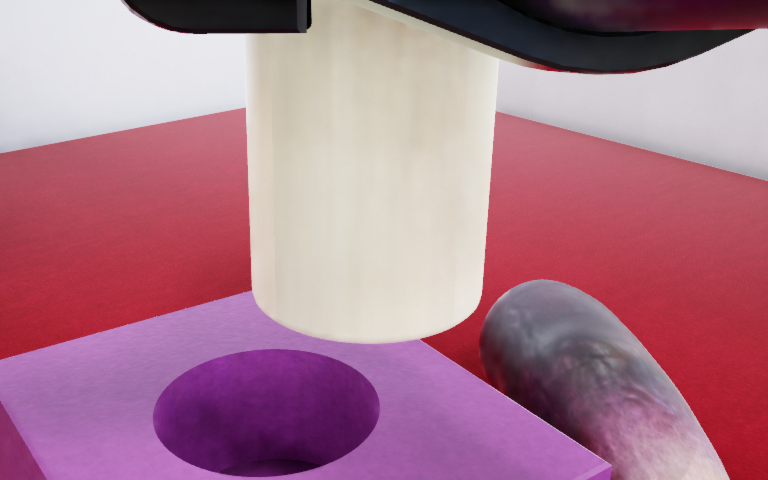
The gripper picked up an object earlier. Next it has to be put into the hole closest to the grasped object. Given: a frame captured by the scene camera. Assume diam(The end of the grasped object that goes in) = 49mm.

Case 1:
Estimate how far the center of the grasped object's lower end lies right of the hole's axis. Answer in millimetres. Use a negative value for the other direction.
21.8

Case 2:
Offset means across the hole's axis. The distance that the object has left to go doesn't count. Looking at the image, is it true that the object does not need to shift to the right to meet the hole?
Yes

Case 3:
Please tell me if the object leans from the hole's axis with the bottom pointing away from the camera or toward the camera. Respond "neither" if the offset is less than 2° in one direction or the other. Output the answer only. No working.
neither

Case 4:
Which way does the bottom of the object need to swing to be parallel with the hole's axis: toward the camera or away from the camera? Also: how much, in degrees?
1.4° away

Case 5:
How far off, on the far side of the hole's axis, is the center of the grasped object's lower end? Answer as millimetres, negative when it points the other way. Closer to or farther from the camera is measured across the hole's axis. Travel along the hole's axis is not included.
1.4

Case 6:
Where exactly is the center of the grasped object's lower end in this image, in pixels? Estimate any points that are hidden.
[367, 293]

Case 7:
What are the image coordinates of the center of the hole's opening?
[268, 405]

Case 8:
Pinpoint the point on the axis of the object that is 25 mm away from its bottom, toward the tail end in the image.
[369, 182]

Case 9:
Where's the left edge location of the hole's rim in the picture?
[154, 407]

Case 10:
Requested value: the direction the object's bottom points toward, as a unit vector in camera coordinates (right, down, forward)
[-0.03, 0.93, 0.37]

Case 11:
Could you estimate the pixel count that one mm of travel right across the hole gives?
4.5

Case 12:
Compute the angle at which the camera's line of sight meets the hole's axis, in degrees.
56.5

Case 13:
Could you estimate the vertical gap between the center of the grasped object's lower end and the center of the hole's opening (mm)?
27.2

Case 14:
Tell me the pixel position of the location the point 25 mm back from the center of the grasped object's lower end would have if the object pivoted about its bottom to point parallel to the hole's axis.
[369, 183]

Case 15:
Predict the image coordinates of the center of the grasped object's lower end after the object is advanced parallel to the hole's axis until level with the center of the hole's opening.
[364, 400]
